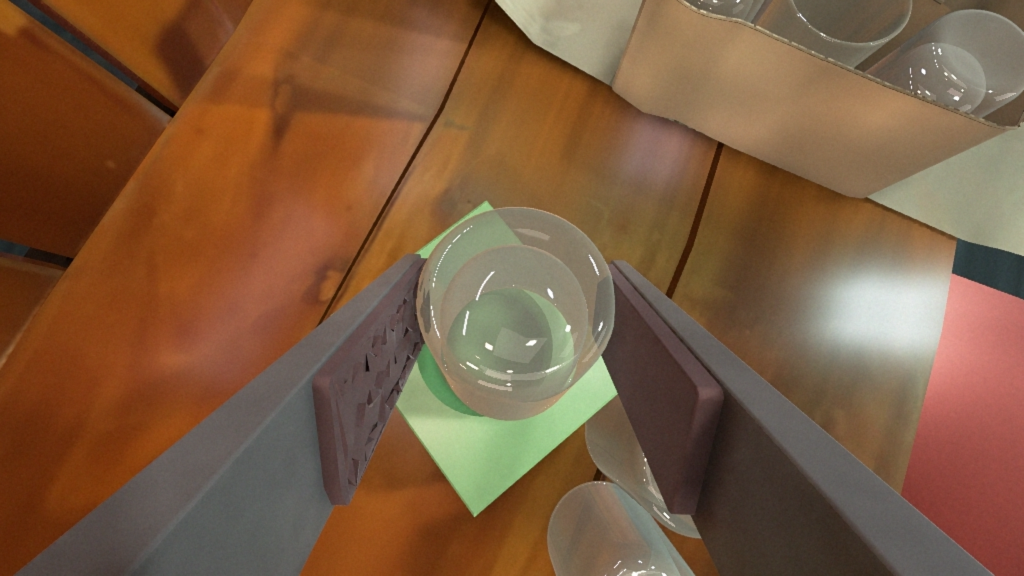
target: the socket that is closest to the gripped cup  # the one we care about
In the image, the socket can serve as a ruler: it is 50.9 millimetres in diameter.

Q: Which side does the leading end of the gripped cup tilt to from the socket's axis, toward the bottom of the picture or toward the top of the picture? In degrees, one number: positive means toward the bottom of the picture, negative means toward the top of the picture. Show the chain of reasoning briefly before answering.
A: Leading end at (509, 348)
50 mm back along its center line: (514, 310)
If it were straight, that would be at (509, 341)
The difference has a component of 31.4 px toward the top of the picture
At about 4.2 px/mm, that's 31.4 / 4.2 = 7.5 mm
Its rear end leans asin(7.5 / 50) = 9° that way, so its leading end points toward the bottom of the picture
Answer: 9

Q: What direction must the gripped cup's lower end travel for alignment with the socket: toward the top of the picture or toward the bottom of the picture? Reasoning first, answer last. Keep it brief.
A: Leading end at (509, 348), socket at (484, 345)
Gap along the axis ≈ 3.6 mm
Pushed straight in, it lands at (509, 349)
Its miss has a component of 4.0 px toward the bottom of the picture
Scale that way ≈ 2.72 px/mm
Offset = 4.0 / 2.72 = 1.5 mm
Answer: up

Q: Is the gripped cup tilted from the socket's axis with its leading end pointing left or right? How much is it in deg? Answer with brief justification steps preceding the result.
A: Leading end at (509, 348)
50 mm back along its center line: (514, 310)
If it were straight, that would be at (509, 341)
The difference has a component of 5.0 px right
At about 4.19 px/mm, that's 5.0 / 4.19 = 1.2 mm
Its rear end leans asin(1.2 / 50) = 1° that way, so its leading end points left
Answer: left, 1°

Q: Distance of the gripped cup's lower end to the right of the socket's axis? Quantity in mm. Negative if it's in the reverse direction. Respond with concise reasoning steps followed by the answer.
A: Leading end at (509, 348), socket at (484, 345)
Gap along the axis ≈ 3.6 mm
Pushed straight in, it lands at (509, 349)
Its miss has a component of 25.6 px right
Scale that way ≈ 2.69 px/mm
Offset = 25.6 / 2.69 = 9.5 mm
Answer: 9.5
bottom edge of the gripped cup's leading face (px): (510, 420)
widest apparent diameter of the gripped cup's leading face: 136 px
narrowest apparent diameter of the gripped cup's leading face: 135 px
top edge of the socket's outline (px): (485, 278)
